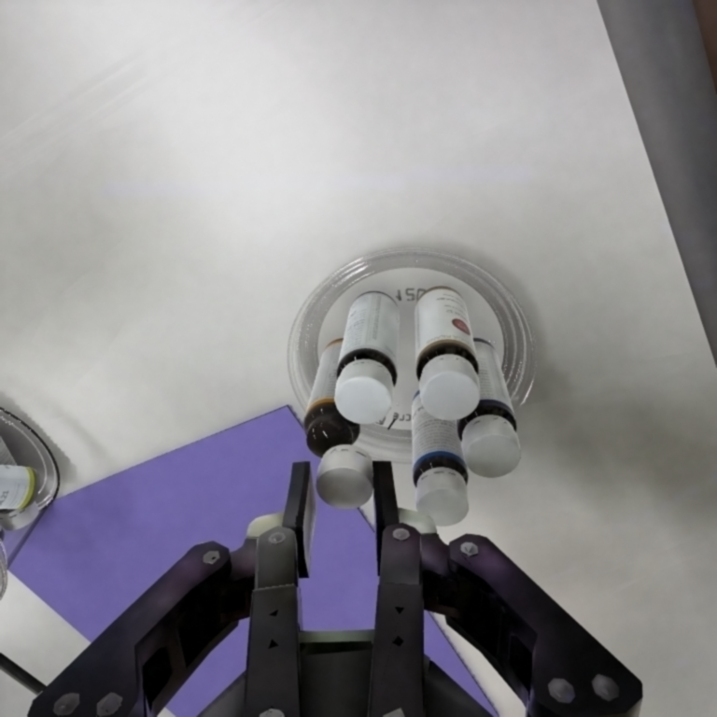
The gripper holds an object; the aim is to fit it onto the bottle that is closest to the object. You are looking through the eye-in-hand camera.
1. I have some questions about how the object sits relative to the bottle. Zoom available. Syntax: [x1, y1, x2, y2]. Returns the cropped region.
[260, 390, 400, 530]
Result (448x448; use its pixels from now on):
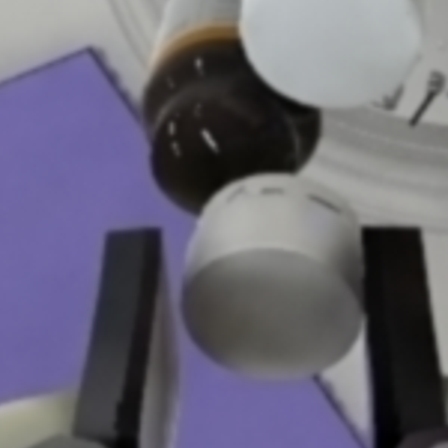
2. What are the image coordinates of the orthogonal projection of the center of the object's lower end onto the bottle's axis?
(212, 210)
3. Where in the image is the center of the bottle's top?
(221, 165)
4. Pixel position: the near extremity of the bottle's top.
(231, 108)
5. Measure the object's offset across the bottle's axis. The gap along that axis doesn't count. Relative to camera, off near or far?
Far
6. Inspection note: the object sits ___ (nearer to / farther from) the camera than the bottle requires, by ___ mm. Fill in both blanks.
Farther from, 2.5 mm
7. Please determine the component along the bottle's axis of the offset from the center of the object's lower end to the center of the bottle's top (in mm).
8.7
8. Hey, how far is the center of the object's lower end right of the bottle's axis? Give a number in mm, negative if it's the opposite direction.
8.8
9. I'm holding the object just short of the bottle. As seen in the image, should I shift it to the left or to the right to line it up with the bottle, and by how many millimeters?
To the left, 8.8 mm
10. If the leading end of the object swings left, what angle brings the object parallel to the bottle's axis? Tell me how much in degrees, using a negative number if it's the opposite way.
-1
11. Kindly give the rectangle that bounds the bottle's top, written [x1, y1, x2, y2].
[150, 107, 293, 222]
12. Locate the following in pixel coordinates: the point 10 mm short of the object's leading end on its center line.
(273, 295)
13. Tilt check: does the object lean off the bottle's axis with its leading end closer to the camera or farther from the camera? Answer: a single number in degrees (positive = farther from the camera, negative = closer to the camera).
-1
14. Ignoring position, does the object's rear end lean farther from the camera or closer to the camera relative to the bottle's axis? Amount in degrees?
1° farther
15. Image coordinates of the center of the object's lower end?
(280, 238)
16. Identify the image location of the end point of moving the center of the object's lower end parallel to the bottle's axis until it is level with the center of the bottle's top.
(287, 192)
